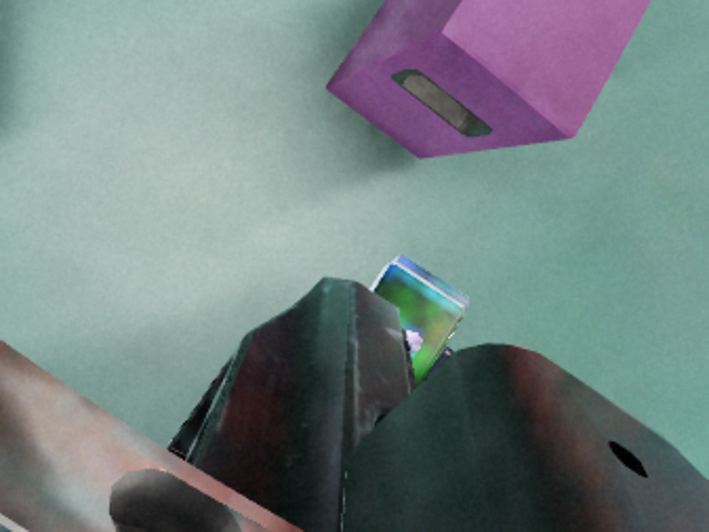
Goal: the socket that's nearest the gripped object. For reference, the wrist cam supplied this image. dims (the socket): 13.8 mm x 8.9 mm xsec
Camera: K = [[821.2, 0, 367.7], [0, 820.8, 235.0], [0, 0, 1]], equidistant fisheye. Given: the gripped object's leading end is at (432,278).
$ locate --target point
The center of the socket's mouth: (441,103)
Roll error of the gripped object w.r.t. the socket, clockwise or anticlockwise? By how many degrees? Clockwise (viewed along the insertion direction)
anticlockwise, 17.2°
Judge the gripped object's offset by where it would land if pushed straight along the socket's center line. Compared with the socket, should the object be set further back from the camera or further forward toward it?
Further back
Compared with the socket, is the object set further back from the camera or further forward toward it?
Further forward
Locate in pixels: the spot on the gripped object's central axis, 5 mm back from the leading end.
(413,308)
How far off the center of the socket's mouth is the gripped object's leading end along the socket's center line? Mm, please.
24.2 mm
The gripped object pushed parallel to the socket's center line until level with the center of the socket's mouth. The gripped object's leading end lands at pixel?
(515,141)
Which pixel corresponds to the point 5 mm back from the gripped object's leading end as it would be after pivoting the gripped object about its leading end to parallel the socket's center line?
(413,308)
